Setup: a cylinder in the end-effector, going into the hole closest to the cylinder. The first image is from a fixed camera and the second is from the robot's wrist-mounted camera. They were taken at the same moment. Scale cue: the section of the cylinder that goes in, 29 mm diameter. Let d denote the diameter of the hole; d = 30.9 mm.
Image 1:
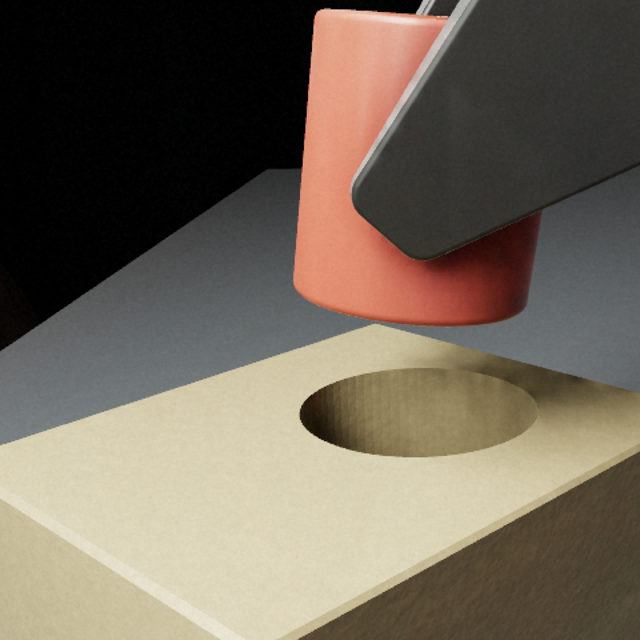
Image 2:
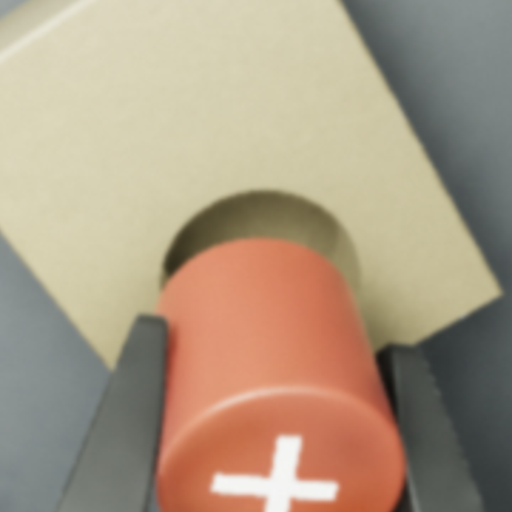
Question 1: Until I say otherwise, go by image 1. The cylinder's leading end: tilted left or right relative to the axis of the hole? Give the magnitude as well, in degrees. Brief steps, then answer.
Leading end at (409, 297)
30 mm back along its center line: (435, 38)
If it were straight, that would be at (405, 38)
The difference has a component of 30.9 px right
At about 8.94 px/mm, that's 30.9 / 8.94 = 3.5 mm
Its tail end leans asin(3.5 / 30) = 7° that way, so its leading end points left
Answer: Left, 7°

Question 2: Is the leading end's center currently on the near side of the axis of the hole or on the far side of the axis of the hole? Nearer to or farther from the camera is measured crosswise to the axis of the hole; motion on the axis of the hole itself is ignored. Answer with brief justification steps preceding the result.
Image 1: leading end at (409, 297), hole at (417, 408)
Image 2: leading end at (255, 323), hole at (261, 284)
Let g be the gap along the axis, d the offset away from image 1's camera, and s the offset to the right in image 1
s ≈ -0.8 mm
In image 1 it looks 13.5 mm out along the axis: 0.93 g + 0.37 d = 13.5
In image 2 it looks -2.2 mm across the axis (right is positive): 0.87 d - 0.5 s = -2.2
Solving: g = 15.7 mm, d = -3.0 mm
Answer: Near side

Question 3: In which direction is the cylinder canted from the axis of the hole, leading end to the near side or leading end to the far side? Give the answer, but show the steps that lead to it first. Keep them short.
If it were straight, the cylinder would be seen about 74° from end-on
It's seen about 77° from end-on
Its tail end leans 77 - 74 = 3° to the far side, so its leading end points to the near side
Answer: Near side
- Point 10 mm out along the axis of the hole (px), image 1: (416, 334)
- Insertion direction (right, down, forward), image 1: [0.04, 0.94, 0.35]
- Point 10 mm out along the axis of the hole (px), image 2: (269, 314)
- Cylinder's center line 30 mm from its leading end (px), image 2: (286, 472)
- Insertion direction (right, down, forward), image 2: [-0.09, -0.43, 0.90]
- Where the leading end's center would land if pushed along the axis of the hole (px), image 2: (243, 275)
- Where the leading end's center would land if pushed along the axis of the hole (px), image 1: (411, 417)

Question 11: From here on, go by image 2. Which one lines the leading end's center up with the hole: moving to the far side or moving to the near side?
Far side

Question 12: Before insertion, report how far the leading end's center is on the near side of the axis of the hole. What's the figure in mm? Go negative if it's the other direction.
2.2
